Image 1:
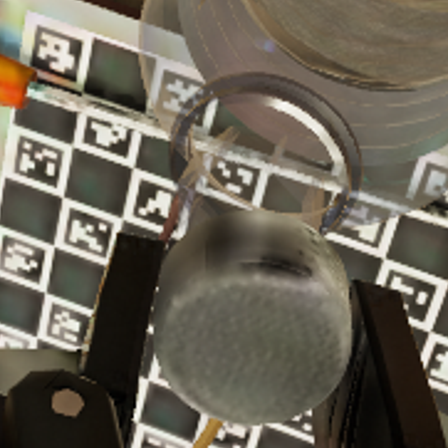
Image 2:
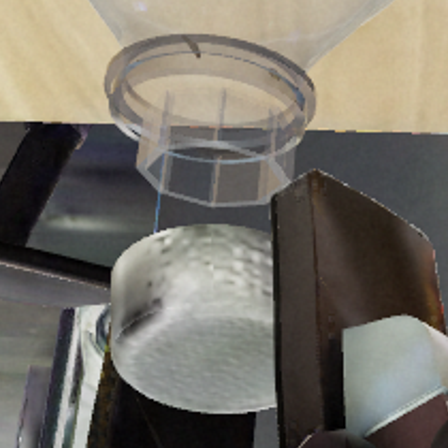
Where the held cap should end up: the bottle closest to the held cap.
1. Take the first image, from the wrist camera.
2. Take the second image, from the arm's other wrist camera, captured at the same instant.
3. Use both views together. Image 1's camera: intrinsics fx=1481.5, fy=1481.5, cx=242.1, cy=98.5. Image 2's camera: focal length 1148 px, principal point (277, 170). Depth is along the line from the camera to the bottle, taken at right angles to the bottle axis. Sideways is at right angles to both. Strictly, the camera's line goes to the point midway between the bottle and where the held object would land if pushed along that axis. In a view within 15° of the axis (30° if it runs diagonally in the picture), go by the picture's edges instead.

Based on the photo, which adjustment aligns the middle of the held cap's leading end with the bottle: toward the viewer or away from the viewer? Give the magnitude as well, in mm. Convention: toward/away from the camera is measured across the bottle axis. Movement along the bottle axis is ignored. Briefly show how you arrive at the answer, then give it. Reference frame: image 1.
Image 1: leading end at (252, 294), bottle at (244, 216)
Image 2: leading end at (217, 286), bottle at (214, 175)
Let g be the gap along the axis, d the offset away from image 1's camera, and s the offset to the right in image 1
s ≈ 5.6 mm
In image 1 it looks 8.7 mm out along the axis: 0.6 g + 0.8 d - 0.02 s = 8.7
In image 2 it looks 13.7 mm out along the axis: 0.91 g + 0.28 d - 0.32 s = 13.7
Solving: g = 17.7 mm, d = -2.3 mm
So: 2.3 mm away
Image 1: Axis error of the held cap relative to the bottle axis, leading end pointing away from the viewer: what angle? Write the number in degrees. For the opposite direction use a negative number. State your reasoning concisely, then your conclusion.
Leading end at (252, 294)
10 mm back along its center line: (252, 339)
If it were straight, that would be at (232, 339)
The difference has a component of 7.0 px toward the viewer
At about 5.96 px/mm, that's 7.0 / 5.96 = 1.2 mm
Its back end leans asin(1.2 / 10) = 7° that way, so its leading end points away from the viewer
So: 7
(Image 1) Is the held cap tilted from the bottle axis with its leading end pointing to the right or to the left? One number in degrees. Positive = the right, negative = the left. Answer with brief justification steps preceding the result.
Leading end at (252, 294)
10 mm back along its center line: (252, 339)
If it were straight, that would be at (232, 339)
The difference has a component of 18.8 px to the right
At about 7.86 px/mm, that's 18.8 / 7.86 = 2.4 mm
Its back end leans asin(2.4 / 10) = 14° that way, so its leading end points to the left
So: -14
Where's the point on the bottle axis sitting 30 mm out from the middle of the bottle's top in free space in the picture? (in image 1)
(181, 343)
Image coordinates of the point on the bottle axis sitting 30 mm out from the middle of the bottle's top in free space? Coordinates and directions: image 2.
(189, 391)
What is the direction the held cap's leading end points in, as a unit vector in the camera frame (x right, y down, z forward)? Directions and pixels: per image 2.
[-0.01, -0.77, 0.64]
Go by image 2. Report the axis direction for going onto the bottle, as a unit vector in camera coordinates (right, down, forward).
[0.08, -0.90, 0.43]
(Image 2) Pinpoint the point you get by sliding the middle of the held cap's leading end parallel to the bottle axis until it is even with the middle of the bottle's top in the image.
(231, 159)
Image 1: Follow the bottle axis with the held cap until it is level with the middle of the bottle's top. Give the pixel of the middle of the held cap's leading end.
(285, 221)
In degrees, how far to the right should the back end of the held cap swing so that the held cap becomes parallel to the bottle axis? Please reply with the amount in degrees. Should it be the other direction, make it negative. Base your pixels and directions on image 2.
-4
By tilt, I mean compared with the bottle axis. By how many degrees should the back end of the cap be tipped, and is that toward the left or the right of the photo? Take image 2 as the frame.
4°, toward the left.
